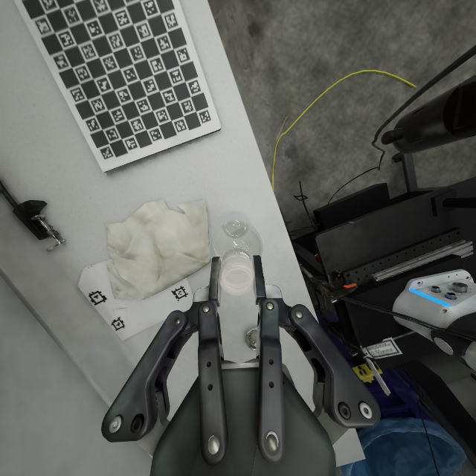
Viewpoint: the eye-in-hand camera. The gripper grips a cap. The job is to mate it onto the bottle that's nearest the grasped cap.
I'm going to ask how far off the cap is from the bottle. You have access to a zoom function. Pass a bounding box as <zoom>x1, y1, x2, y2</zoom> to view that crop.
<zoom>190, 230, 290, 330</zoom>
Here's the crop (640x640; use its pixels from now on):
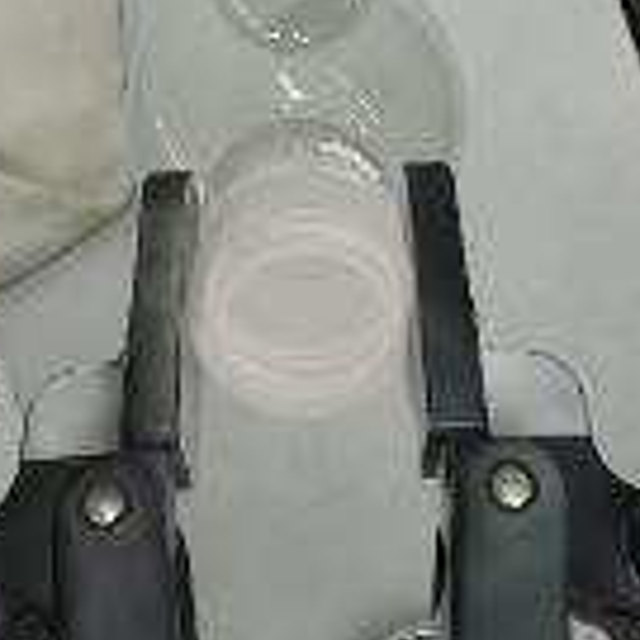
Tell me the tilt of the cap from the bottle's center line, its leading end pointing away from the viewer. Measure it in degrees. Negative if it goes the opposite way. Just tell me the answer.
-6
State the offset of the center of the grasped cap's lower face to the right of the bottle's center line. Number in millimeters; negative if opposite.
0.4
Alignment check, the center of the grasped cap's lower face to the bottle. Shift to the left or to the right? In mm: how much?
left, 0.4 mm
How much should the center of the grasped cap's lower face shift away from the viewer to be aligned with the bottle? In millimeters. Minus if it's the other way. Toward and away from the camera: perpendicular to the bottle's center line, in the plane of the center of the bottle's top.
-0.2
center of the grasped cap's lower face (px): x=301, y=250
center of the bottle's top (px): x=298, y=215
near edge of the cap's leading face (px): x=299, y=153
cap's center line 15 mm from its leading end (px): x=303, y=308
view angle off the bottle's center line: 22°
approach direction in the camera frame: [-0.02, -0.22, 0.97]
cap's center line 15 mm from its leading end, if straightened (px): x=302, y=297
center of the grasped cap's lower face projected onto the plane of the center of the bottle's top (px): x=300, y=217
